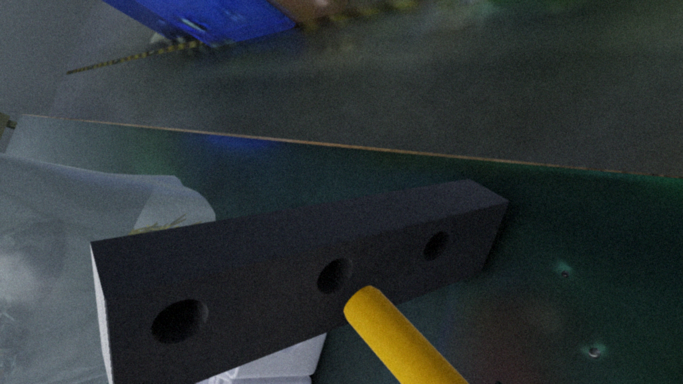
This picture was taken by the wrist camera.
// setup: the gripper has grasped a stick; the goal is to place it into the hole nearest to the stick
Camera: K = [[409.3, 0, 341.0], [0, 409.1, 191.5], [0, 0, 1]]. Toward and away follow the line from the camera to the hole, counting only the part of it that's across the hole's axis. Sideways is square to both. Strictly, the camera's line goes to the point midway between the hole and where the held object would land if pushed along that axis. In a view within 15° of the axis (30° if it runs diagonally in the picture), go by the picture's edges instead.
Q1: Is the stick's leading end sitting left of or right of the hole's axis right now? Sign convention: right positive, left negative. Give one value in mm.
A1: 0.2

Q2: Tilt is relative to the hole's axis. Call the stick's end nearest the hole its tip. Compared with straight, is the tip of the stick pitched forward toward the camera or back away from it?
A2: The tip is pitched forward toward the camera.

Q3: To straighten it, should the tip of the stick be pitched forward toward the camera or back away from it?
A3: The tip should be pitched back away from the camera.

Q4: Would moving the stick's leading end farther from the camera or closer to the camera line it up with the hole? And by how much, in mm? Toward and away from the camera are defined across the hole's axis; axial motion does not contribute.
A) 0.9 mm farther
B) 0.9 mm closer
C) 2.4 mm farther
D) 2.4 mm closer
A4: D

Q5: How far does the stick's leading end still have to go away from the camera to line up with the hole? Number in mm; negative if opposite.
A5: -2.4
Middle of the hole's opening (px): [335, 276]
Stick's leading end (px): [358, 299]
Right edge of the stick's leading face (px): [373, 285]
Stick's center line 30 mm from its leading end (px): [412, 359]
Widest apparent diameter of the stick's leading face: 41 px
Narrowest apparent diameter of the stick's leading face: 14 px
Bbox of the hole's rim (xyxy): [316, 257, 353, 293]
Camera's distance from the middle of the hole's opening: 17.4 cm
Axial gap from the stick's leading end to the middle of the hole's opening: 14.4 mm
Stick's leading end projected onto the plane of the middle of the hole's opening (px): [338, 278]
